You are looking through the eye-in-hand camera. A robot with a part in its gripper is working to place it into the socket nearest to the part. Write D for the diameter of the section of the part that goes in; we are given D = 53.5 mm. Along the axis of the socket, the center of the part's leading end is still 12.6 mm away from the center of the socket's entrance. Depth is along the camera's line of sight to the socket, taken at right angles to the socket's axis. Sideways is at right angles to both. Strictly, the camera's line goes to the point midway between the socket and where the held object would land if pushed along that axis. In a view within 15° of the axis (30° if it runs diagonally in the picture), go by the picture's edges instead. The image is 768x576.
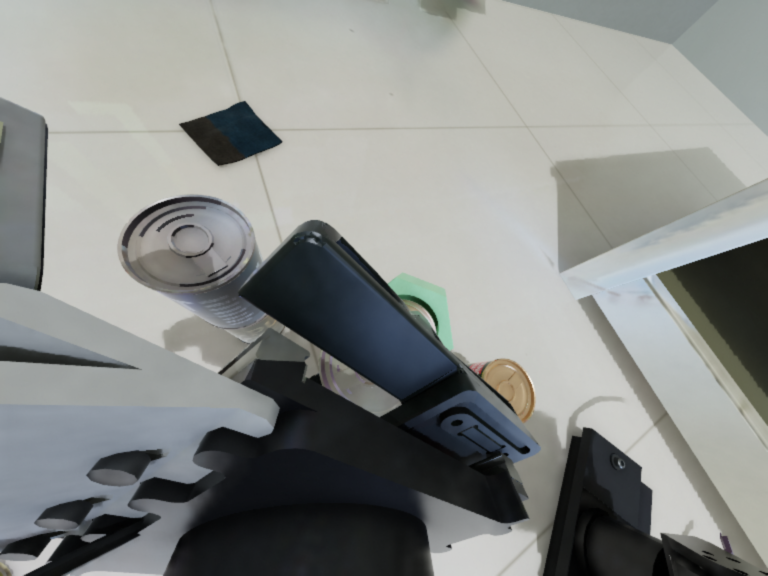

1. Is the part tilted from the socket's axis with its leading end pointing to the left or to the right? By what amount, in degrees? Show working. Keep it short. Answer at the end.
Leading end at (403, 331)
10 mm back along its center line: (400, 335)
If it were straight, that would be at (401, 336)
The difference has a component of 1.5 px to the left
At about 1.3 px/mm, that's 1.5 / 1.3 = 1.2 mm
Its rear end leans asin(1.2 / 10) = 7° that way, so its leading end points to the right
Answer: 7° right
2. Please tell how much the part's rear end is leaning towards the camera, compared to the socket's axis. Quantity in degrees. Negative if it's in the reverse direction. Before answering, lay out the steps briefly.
Leading end at (403, 331)
10 mm back along its center line: (400, 335)
If it were straight, that would be at (401, 336)
The difference has a component of 0.4 px nearer to the camera
At about 1.21 px/mm, that's 0.4 / 1.21 = 0.3 mm
Its rear end leans asin(0.3 / 10) = 2° that way, so its leading end points further from the camera
Answer: 2
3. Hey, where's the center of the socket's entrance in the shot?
(404, 327)
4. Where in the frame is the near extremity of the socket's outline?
(417, 297)
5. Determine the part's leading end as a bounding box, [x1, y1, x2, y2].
[372, 299, 436, 363]
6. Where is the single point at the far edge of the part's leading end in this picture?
(391, 359)
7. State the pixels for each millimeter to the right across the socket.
1.2
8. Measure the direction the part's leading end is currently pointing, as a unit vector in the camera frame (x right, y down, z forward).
[0.31, -0.08, 0.95]
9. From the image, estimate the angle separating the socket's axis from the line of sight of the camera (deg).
20
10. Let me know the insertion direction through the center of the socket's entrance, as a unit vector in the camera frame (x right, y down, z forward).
[0.22, -0.16, 0.96]
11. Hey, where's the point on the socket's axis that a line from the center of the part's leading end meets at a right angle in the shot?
(402, 332)
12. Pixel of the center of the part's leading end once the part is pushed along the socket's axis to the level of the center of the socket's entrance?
(405, 327)
